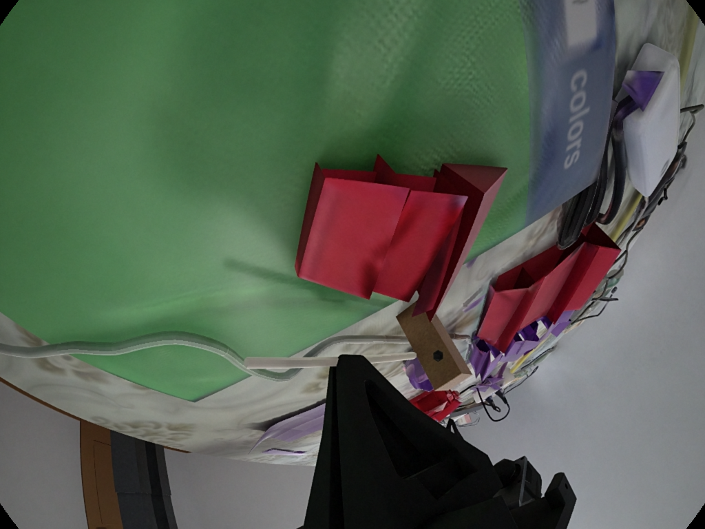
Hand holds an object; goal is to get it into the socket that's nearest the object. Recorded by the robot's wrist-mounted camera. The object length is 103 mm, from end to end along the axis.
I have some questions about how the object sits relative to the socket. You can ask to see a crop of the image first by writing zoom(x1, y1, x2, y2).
zoom(380, 300, 480, 400)
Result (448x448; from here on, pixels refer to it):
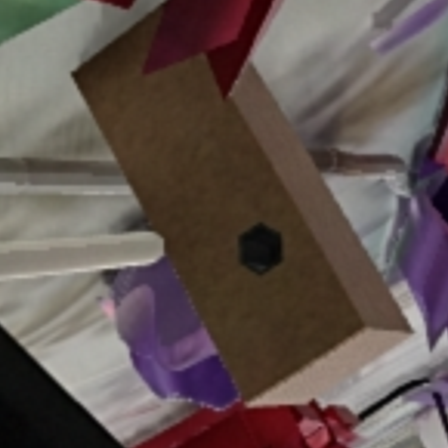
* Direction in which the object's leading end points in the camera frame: [0.71, 0.19, 0.68]
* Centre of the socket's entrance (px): (260, 249)
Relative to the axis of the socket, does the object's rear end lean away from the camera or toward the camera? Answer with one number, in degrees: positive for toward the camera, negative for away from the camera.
-5.6
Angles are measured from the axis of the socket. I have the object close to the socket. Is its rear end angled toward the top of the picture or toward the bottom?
Bottom
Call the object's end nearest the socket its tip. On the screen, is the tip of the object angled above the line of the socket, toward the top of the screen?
Yes
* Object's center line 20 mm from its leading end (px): (62, 256)
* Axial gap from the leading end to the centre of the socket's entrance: 14 mm
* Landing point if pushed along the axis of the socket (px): (196, 256)
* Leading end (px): (153, 247)
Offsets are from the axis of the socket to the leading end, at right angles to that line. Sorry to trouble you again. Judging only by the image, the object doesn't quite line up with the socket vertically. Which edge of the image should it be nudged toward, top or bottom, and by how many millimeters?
Top, 3 mm
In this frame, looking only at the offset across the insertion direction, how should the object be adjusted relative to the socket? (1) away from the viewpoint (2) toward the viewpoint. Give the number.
2
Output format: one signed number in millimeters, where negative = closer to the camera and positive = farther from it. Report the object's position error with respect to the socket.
9
